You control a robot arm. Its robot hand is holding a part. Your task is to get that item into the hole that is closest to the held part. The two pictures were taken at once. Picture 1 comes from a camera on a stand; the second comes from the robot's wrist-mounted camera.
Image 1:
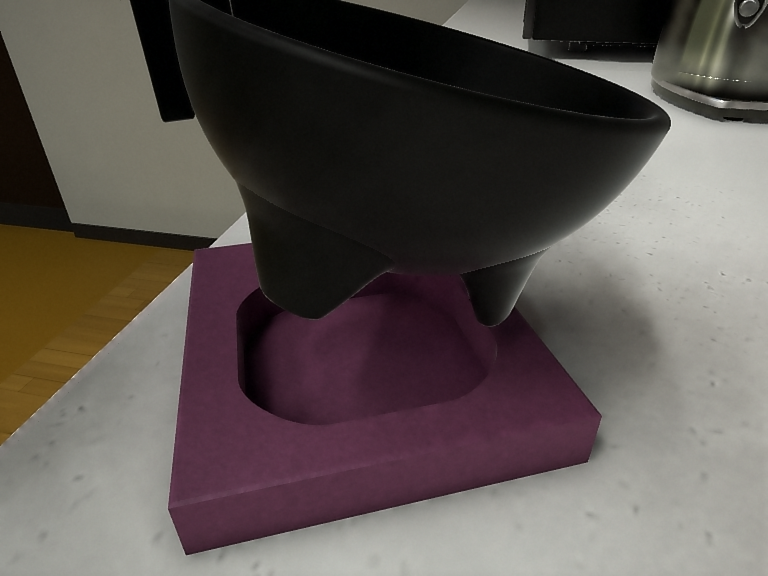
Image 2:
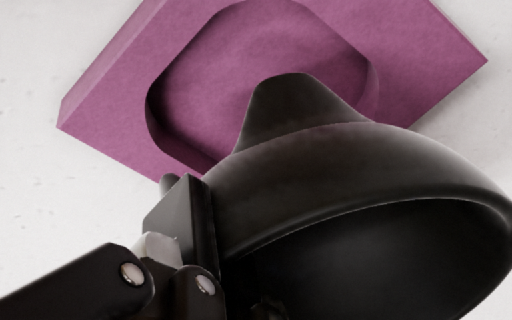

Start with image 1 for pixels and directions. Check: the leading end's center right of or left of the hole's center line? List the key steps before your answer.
Leading end at [374, 254], hole at [360, 325]
Gap along the axis ≈ 28.7 mm
Pushed straight in, it lands at [376, 327]
Its miss has a component of 15.3 px right
Scale that way ≈ 2.9 px/mm
Offset = 15.3 / 2.9 = 5.3 mm
Answer: Right
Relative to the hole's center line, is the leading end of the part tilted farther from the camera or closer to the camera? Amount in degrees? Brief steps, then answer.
If it were straight, the part would be seen about 60° from end-on
It's seen about 62° from end-on
Its tail end leans 62 - 60 = 2° farther from the camera, so its leading end points closer to the camera
Answer: Closer, 2°
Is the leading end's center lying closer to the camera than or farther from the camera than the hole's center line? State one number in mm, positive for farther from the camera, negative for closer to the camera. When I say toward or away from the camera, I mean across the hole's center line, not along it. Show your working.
Image 1: leading end at [374, 254], hole at [360, 325]
Image 2: leading end at [279, 163], hole at [263, 108]
Let g be the gap along the axis, d the offset away from image 1's camera, and s the offset to the right in image 1
s ≈ 5.3 mm
In image 1 it looks 21.9 mm out along the axis: 0.8 g + 0.6 d - 0.01 s = 21.9
In image 2 it looks 0.8 mm across the axis (right is positive): 0.91 d + 0.41 s = 0.8
Solving: g = 28.6 mm, d = -1.5 mm
Answer: -1.5
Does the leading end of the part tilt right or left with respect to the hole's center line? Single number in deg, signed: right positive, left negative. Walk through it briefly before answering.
Leading end at [374, 254]
50 mm back along its center line: [415, 92]
If it were straight, that would be at [370, 88]
The difference has a component of 45.4 px right
At about 3.79 px/mm, that's 45.4 / 3.79 = 12.0 mm
Its tail end leans asin(12.0 / 50) = 14° that way, so its leading end points left
Answer: -14
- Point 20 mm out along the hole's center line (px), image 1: [358, 276]
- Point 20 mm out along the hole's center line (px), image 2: [270, 138]
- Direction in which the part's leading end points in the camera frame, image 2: [-0.27, -0.74, 0.61]
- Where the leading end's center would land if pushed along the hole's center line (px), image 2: [268, 118]
